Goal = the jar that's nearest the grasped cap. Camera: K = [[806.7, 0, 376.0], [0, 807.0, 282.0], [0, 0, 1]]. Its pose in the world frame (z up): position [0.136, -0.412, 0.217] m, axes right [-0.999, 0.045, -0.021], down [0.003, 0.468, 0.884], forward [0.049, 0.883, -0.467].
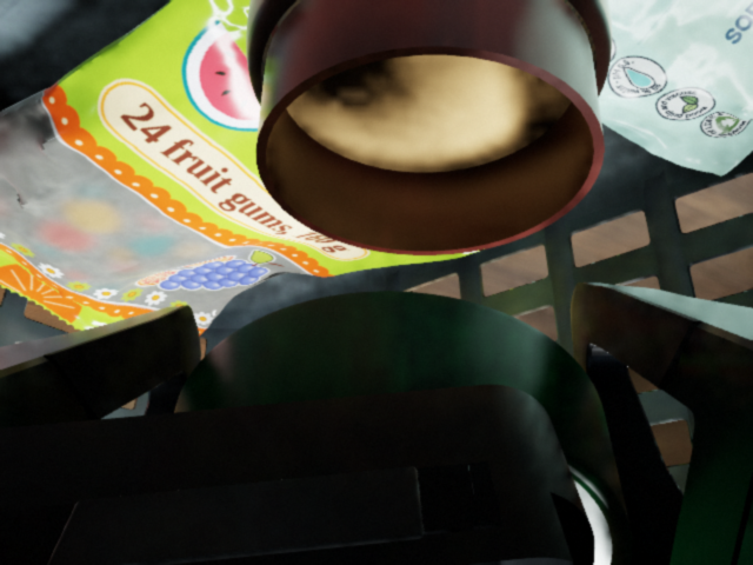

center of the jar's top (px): [427, 170]
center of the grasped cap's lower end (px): [388, 452]
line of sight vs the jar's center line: 54°
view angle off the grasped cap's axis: 52°
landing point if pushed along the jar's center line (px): [391, 204]
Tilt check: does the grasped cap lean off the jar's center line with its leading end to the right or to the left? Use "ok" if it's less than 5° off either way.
ok
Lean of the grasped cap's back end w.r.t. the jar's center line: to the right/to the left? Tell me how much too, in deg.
right, 1°
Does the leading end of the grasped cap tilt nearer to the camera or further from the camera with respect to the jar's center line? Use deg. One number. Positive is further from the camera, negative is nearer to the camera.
+22
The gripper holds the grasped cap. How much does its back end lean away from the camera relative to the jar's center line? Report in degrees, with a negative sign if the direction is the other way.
-22
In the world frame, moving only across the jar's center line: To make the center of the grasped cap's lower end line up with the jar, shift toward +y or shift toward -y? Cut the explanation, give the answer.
-y
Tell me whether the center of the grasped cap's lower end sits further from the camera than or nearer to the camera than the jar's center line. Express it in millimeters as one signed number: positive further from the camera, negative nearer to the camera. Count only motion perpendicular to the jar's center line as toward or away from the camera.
+10.7
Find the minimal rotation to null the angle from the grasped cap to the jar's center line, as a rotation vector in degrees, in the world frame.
[-22, 1, 0]
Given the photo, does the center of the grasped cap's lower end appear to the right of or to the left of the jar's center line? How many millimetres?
left, 6.4 mm
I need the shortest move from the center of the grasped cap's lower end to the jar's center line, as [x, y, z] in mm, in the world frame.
[-6.5, -10.6, 0.0]
